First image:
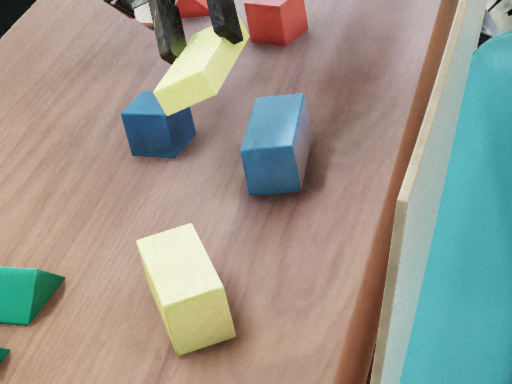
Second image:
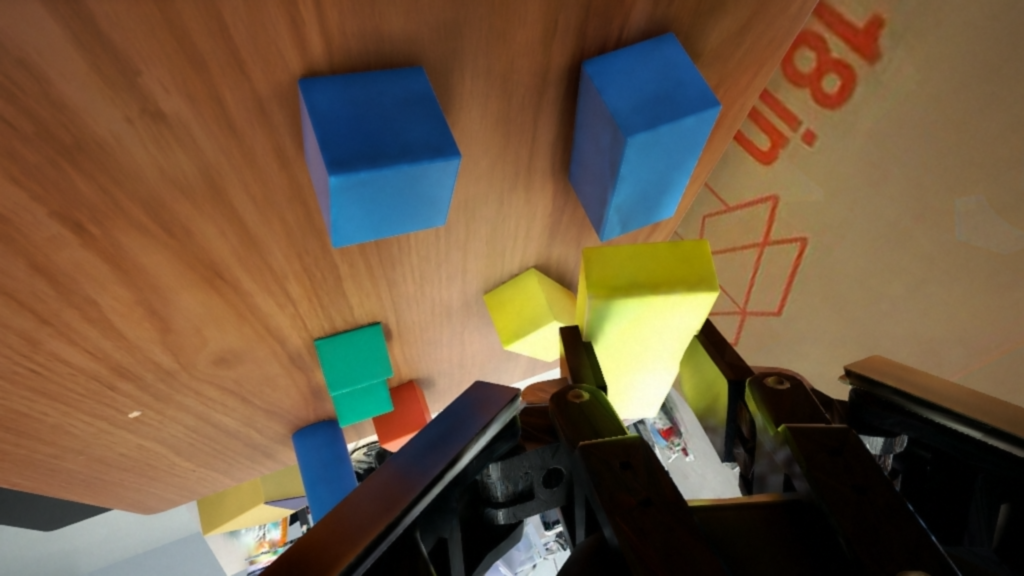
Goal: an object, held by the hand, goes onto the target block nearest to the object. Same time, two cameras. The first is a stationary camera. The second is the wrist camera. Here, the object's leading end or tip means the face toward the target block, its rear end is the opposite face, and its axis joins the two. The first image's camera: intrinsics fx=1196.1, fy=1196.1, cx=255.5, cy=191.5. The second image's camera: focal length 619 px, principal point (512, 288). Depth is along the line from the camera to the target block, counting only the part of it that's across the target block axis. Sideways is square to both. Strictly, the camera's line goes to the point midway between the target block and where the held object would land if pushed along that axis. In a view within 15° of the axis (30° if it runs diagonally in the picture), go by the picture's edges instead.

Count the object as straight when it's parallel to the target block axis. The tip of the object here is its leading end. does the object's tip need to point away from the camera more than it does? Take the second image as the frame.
no

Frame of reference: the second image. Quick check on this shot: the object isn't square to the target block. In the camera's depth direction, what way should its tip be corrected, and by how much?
Toward the camera, 13°

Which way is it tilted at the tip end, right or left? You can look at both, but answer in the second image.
right

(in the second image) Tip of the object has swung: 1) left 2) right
2

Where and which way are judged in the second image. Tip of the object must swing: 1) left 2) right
1

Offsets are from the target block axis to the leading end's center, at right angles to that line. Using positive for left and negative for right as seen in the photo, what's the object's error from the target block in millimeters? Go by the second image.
+27.7 mm
